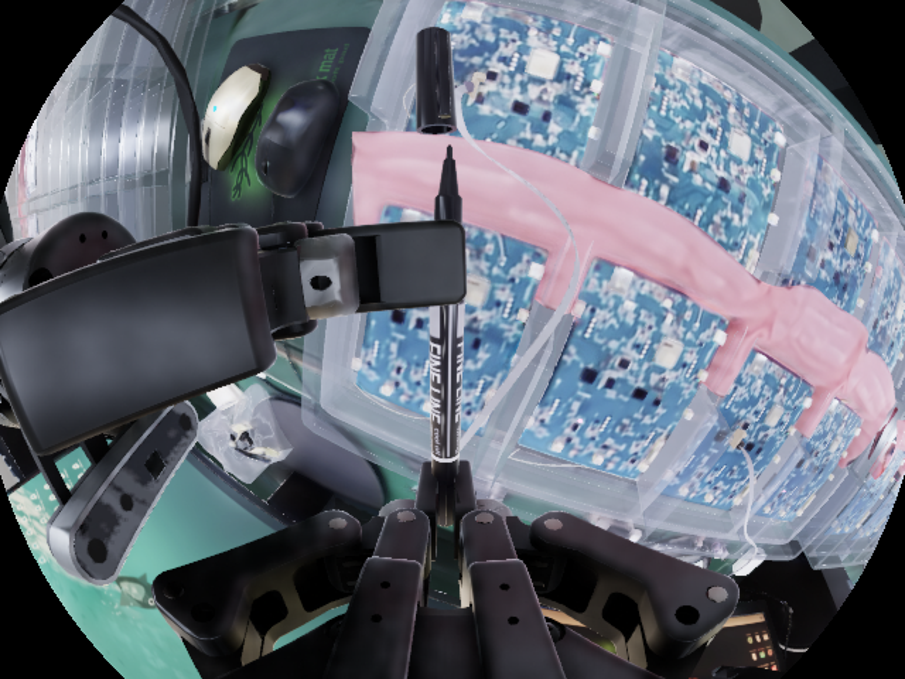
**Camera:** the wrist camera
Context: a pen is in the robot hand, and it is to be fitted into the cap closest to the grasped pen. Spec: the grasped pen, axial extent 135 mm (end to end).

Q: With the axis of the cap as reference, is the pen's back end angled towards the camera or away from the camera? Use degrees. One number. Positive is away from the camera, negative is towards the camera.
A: -1

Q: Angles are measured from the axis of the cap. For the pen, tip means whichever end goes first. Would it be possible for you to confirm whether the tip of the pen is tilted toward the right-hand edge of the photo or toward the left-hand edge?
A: It is tilted toward the right-hand edge.

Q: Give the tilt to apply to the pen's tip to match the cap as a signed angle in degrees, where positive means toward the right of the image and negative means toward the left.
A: -3°

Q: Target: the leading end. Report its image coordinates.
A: [449, 144]

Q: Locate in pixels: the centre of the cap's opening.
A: [436, 129]

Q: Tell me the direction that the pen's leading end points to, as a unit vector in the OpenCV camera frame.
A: [0.02, -0.94, -0.34]

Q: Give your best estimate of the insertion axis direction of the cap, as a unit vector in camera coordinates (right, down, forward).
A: [-0.04, -0.93, -0.35]

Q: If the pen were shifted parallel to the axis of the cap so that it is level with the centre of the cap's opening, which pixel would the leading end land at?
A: [449, 129]
